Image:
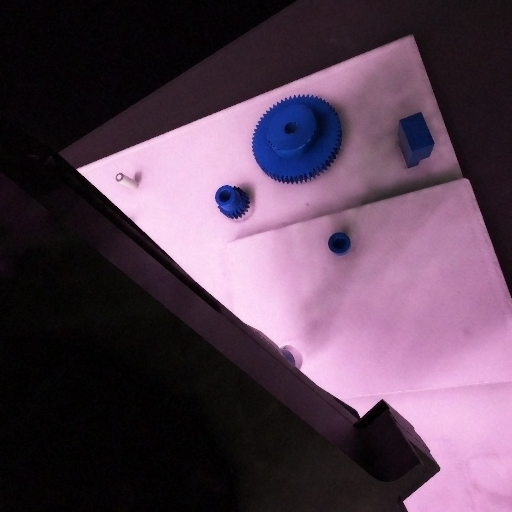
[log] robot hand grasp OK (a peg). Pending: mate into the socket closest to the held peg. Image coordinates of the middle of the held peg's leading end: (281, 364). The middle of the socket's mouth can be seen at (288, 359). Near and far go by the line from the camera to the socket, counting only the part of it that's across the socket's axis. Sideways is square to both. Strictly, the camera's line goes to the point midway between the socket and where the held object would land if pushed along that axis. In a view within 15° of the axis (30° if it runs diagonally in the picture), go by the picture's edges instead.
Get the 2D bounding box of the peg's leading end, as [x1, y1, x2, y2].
[268, 348, 295, 380]

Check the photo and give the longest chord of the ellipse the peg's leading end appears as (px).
32 px

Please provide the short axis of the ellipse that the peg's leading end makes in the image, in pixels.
27 px

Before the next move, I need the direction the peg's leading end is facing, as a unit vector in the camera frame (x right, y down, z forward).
[0.47, 0.29, 0.83]

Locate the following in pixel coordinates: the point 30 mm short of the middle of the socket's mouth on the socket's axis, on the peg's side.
(274, 367)

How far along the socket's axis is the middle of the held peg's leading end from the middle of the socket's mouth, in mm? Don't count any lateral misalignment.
27 mm

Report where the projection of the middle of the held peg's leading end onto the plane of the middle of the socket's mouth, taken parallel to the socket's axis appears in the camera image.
(293, 357)

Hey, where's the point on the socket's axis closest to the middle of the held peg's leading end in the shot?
(276, 366)

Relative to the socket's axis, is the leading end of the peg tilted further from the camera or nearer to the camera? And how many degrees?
Hard to tell from this view: somewhere between 33.0° nearer and 1.0° further. I'd look again from closer, or from another side.

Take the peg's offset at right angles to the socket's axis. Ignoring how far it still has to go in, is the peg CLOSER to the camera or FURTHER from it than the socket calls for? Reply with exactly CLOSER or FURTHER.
CLOSER

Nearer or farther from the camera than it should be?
nearer

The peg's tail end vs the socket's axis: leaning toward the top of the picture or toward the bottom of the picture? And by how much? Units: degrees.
Hard to tell from this view: somewhere between 30.0° up and 3.0° down. A closer look or another angle would help.
